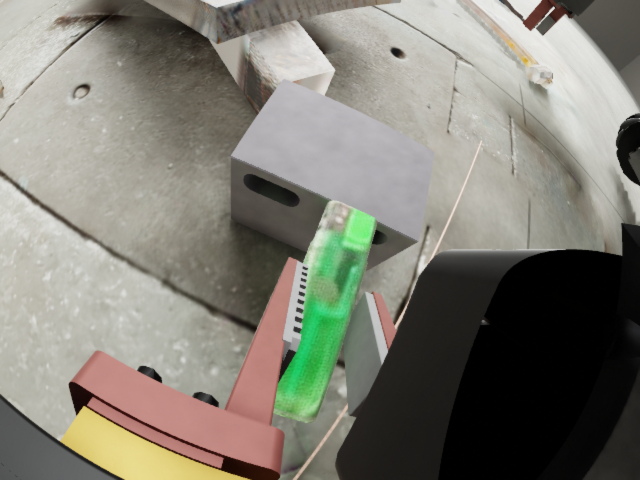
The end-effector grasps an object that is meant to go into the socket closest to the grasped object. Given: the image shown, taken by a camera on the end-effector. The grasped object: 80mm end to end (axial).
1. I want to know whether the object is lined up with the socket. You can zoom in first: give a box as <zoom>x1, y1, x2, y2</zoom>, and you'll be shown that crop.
<zoom>120, 130, 450, 460</zoom>
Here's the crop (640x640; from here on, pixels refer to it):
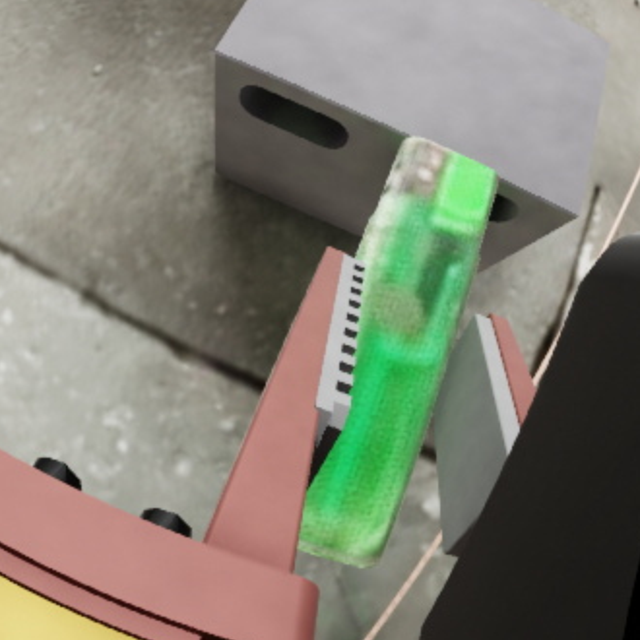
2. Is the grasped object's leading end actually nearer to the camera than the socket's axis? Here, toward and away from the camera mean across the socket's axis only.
Yes
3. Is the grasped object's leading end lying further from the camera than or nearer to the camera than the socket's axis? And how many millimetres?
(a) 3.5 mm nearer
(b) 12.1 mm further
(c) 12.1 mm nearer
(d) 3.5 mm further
c
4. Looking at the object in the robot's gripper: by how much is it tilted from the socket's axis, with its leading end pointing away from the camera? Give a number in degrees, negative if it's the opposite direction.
0
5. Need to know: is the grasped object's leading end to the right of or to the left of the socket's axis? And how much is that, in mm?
5.1 mm left
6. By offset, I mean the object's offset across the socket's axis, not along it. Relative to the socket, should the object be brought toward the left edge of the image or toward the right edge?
It should be brought toward the right edge.
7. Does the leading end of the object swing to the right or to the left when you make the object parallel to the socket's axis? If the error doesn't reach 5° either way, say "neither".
neither
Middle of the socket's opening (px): (463, 195)
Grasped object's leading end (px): (449, 163)
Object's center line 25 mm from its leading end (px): (413, 272)
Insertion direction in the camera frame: [0.33, -0.86, 0.39]
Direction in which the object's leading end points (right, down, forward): [0.32, -0.87, 0.38]
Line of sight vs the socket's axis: 63°
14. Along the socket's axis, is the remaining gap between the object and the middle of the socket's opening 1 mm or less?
Yes
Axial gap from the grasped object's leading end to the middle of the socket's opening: 0.2 mm
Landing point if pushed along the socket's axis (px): (450, 162)
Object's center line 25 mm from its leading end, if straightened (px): (412, 271)
